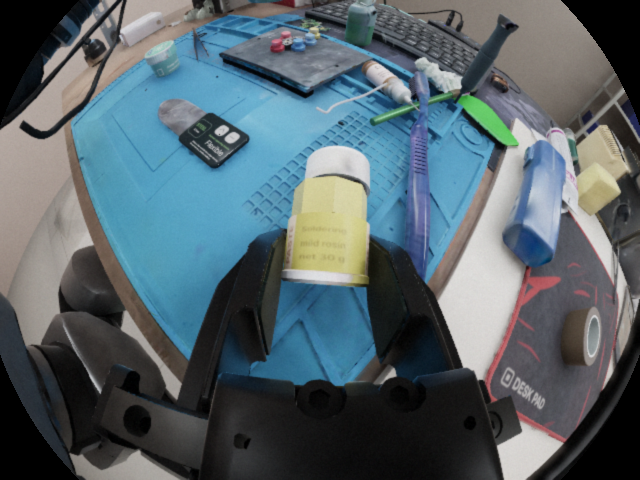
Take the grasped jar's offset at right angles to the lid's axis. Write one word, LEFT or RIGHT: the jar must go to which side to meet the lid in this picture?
RIGHT
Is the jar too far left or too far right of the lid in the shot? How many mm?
Left, 2.6 mm
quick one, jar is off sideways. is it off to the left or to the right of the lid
to the left
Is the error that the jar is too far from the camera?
No
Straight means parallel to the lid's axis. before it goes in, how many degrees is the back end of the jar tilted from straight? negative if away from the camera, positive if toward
-6°
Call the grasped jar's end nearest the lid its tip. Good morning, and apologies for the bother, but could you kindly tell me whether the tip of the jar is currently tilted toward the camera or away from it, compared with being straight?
Toward
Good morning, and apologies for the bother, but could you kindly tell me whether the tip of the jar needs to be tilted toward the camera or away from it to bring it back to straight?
Away
